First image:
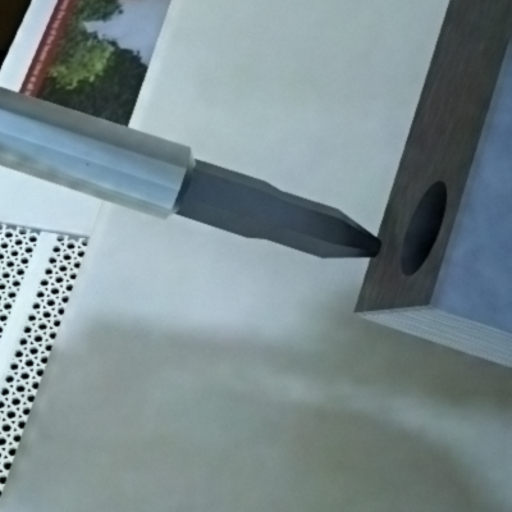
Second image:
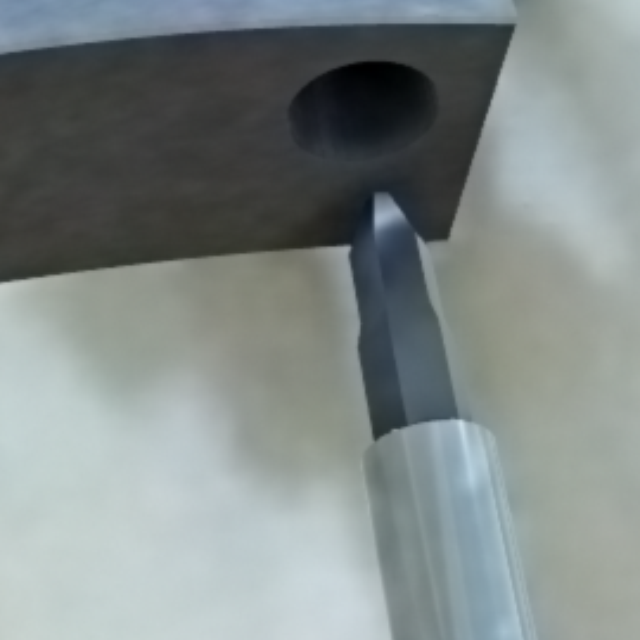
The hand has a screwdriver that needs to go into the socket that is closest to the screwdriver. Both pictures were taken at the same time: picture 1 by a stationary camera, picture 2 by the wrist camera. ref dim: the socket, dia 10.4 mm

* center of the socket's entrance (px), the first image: (423, 228)
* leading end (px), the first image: (378, 249)
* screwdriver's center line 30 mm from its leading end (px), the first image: (104, 159)
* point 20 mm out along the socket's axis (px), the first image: (223, 166)
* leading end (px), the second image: (379, 199)
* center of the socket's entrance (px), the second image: (363, 113)
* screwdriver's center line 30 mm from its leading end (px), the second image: (449, 568)
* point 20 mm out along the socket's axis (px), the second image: (410, 350)
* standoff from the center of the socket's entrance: 1.4 mm
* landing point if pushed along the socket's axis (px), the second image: (376, 186)
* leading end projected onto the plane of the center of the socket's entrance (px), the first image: (391, 253)
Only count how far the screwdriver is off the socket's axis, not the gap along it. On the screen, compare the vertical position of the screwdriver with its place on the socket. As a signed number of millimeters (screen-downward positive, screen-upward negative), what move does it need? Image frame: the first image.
-3.5 mm
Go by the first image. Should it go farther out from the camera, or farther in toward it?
Farther in toward the camera, 7.7 mm.
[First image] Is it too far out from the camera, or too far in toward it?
Too far out from the camera, 7.7 mm.
